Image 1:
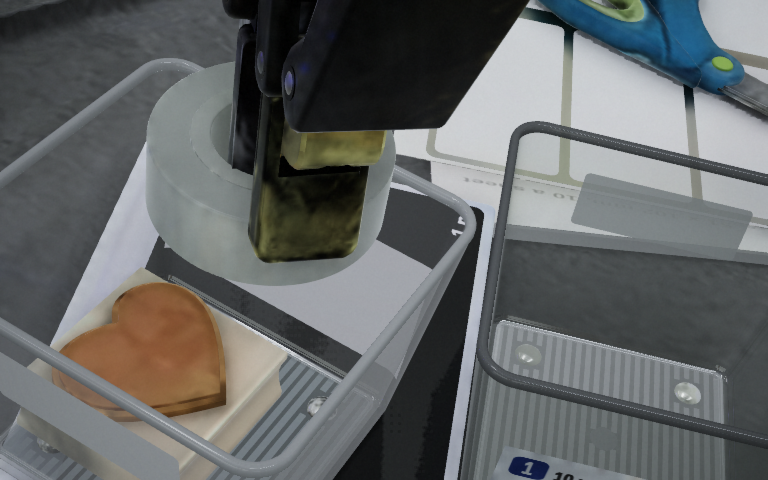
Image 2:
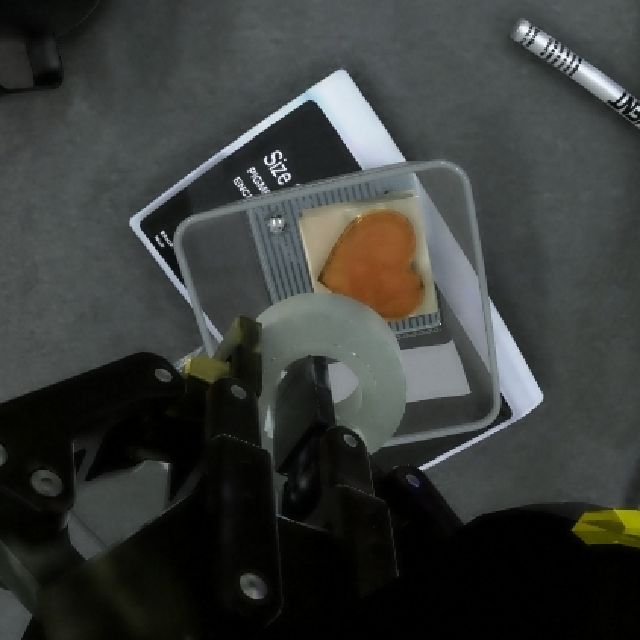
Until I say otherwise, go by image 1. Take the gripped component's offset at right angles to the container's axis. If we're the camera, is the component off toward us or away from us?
away from us

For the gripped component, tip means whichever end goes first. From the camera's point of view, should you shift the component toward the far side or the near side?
The near side

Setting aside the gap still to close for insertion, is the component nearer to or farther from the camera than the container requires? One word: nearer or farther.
farther

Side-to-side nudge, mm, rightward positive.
-12.2 mm

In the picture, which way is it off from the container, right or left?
right
